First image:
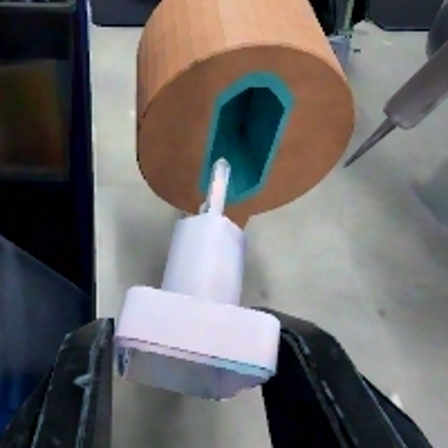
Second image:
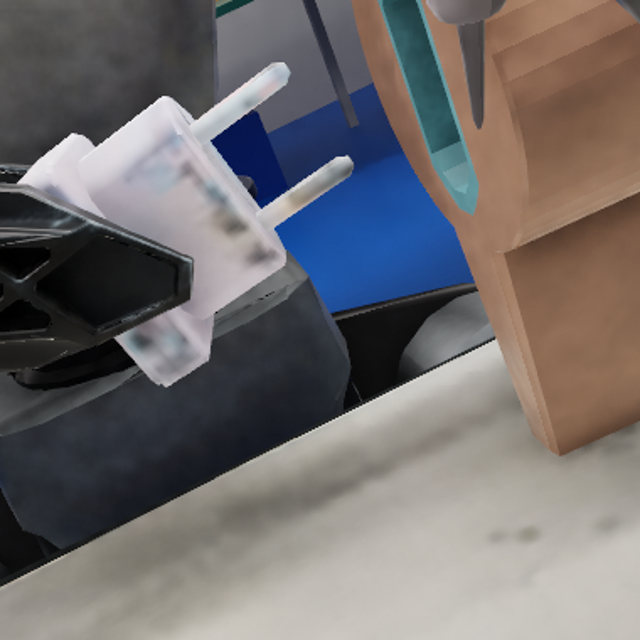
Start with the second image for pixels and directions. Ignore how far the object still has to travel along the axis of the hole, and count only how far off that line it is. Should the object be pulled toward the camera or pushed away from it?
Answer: pulled
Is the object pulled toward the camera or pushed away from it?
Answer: pushed
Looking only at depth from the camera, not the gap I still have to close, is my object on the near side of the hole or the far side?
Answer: It's on the far side.
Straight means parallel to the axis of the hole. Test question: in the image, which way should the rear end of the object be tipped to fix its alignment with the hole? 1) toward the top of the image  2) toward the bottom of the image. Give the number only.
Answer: 1
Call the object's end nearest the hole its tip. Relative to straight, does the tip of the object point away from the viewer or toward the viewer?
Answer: toward
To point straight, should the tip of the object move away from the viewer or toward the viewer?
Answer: away
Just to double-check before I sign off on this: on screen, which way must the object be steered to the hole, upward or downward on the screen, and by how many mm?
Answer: Downward, 2.7 mm
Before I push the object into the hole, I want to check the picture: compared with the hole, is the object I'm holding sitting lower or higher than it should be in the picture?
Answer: higher
